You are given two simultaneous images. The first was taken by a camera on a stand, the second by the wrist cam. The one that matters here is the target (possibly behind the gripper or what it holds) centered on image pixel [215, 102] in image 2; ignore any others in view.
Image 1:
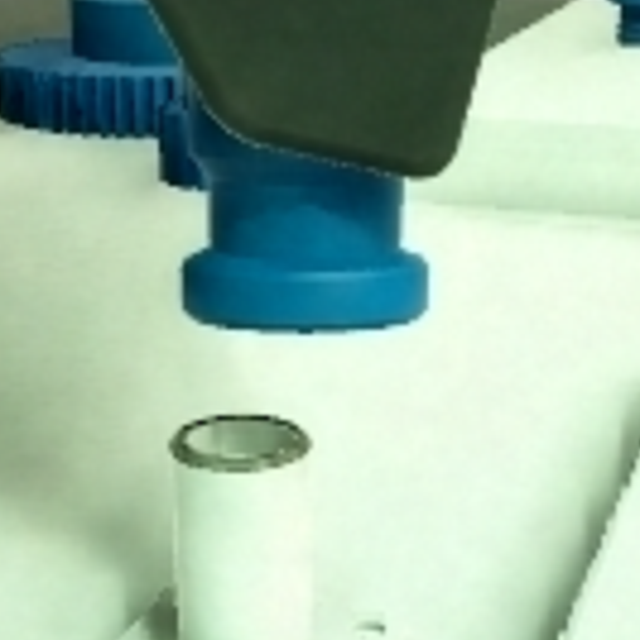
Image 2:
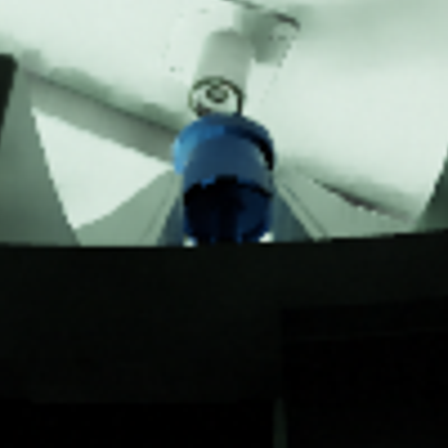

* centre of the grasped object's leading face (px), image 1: x=304, y=316
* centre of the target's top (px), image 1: x=240, y=436
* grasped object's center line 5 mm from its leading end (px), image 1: x=305, y=228
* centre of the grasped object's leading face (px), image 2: x=224, y=150
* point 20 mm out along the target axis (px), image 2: x=197, y=182
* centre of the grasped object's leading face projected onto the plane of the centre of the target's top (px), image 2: x=229, y=124
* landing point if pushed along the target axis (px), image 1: x=305, y=423
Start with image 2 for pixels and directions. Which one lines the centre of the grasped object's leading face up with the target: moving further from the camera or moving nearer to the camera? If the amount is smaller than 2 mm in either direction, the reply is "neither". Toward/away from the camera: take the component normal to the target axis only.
nearer
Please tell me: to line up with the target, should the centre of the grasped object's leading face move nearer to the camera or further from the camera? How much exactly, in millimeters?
nearer, 3.5 mm
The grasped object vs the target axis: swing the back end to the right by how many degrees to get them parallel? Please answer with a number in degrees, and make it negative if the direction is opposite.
-7.7
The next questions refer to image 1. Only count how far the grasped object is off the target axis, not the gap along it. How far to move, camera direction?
2.2 mm toward the camera.
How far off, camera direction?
2.2 mm too far from the camera.
